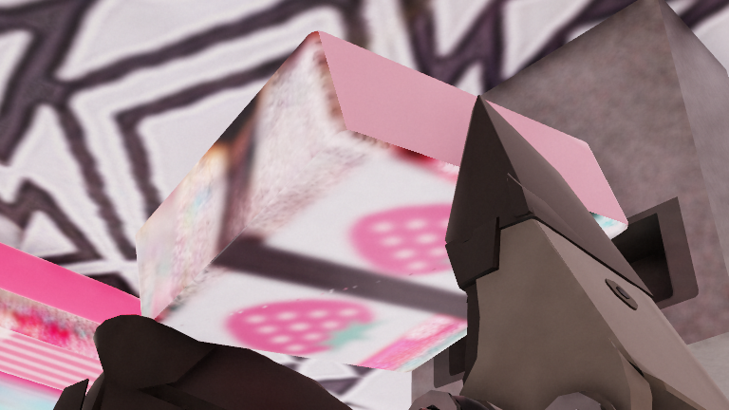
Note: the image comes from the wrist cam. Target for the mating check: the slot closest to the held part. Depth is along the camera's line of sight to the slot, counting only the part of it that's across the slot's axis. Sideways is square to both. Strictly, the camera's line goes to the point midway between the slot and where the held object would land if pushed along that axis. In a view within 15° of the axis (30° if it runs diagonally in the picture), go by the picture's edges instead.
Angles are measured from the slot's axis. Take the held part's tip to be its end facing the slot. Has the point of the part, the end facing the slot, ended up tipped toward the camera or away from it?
Away from it

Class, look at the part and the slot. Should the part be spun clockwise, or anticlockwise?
clockwise

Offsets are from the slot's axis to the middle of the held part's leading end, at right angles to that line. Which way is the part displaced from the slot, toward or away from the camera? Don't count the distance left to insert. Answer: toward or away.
toward

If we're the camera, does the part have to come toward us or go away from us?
away from us

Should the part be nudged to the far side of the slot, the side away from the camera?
Yes

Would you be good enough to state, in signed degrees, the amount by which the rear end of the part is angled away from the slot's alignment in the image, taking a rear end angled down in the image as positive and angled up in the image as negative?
+8.3°

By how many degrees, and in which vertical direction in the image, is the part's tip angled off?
8.3° up

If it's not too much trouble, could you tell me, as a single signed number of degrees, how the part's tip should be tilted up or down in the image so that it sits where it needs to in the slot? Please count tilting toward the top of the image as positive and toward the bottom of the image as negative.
-8.3°
